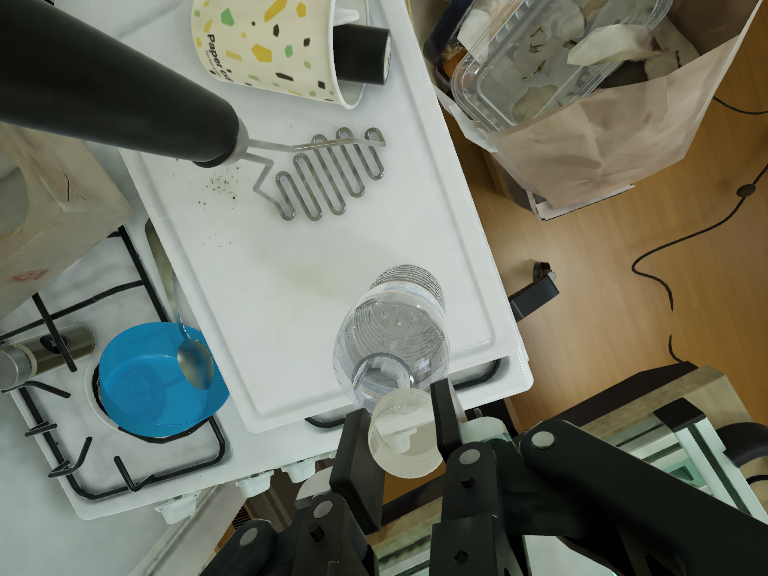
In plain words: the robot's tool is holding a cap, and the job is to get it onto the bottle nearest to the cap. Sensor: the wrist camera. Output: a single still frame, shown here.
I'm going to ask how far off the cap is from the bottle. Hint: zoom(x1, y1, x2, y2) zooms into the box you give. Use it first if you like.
zoom(310, 340, 500, 530)
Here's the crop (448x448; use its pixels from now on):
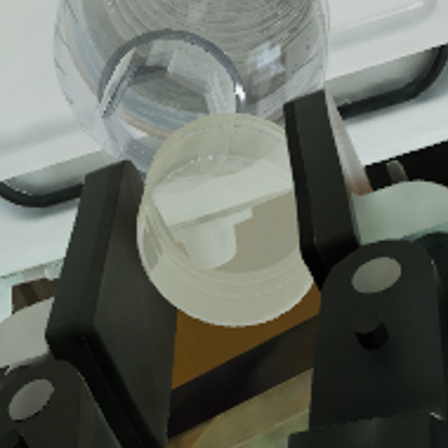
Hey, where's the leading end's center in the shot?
(233, 197)
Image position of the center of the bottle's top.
(163, 127)
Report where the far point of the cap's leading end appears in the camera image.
(216, 279)
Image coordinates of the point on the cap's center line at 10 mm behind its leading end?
(230, 230)
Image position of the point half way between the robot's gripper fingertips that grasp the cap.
(230, 175)
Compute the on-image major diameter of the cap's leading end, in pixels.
180
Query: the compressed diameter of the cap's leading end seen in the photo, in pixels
166
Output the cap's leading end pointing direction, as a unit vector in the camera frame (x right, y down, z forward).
[0.12, -0.12, 0.99]
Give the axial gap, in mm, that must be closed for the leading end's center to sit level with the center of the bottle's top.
20 mm
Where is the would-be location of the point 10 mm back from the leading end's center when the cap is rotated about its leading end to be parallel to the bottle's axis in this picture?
(229, 234)
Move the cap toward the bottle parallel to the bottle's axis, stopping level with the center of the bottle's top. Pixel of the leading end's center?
(240, 136)
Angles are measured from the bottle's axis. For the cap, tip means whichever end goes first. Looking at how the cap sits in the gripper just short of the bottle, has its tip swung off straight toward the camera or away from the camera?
Its tip has swung 4° away from the camera.
